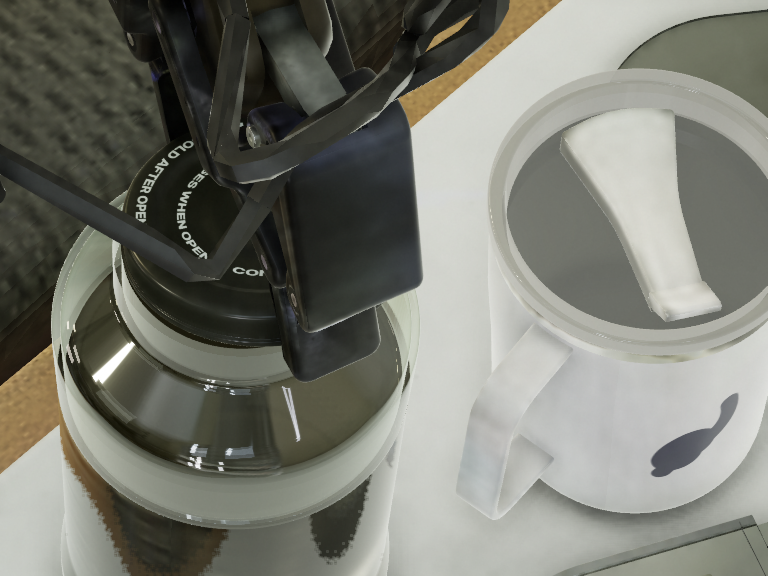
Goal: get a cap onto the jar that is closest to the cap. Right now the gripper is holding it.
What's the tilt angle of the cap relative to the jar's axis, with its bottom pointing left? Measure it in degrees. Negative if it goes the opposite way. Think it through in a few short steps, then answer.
Bottom at x=267, y=239
10 mm back along its center line: x=266, y=209
If it were straight, that would be at x=269, y=216
The difference has a component of 3.5 px left
At about 4.39 px/mm, that's 3.5 / 4.39 = 0.8 mm
Its tail end leans asin(0.8 / 10) = 5° that way, so its bottom points right
Final answer: -5
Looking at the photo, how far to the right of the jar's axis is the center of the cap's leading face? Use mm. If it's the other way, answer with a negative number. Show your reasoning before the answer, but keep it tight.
Bottom at x=267, y=239, jar at x=240, y=246
Gap along the axis ≈ 12.2 mm
Pushed straight on, it lands at x=265, y=267
Its miss has a component of 26.3 px right
Scale that way ≈ 4.26 px/mm
Offset = 26.3 / 4.26 = 6.2 mm
Final answer: 6.2
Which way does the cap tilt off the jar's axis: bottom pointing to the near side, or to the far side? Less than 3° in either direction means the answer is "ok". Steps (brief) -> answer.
Bottom at x=267, y=239
10 mm back along its center line: x=266, y=209
If it were straight, that would be at x=269, y=216
The difference has a component of 7.5 px to the far side
At about 3.67 px/mm, that's 7.5 / 3.67 = 2.0 mm
Its tail end leans asin(2.0 / 10) = 12° that way, so its bottom points to the near side
Final answer: near side
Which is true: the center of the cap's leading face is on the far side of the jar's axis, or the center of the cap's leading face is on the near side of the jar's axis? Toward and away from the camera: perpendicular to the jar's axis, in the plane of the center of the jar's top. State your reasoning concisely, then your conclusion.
Bottom at x=267, y=239, jar at x=240, y=246
Gap along the axis ≈ 12.2 mm
Pushed straight on, it lands at x=265, y=267
Its miss has a component of 20.3 px to the near side
Scale that way ≈ 3.59 px/mm
Offset = 20.3 / 3.59 = 5.7 mm
Final answer: near side
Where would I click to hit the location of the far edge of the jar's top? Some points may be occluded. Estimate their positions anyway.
x=247, y=140
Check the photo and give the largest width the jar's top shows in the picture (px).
256
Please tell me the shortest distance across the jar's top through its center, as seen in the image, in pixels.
214
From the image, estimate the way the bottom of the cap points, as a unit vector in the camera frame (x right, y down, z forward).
[0.01, 0.69, 0.72]
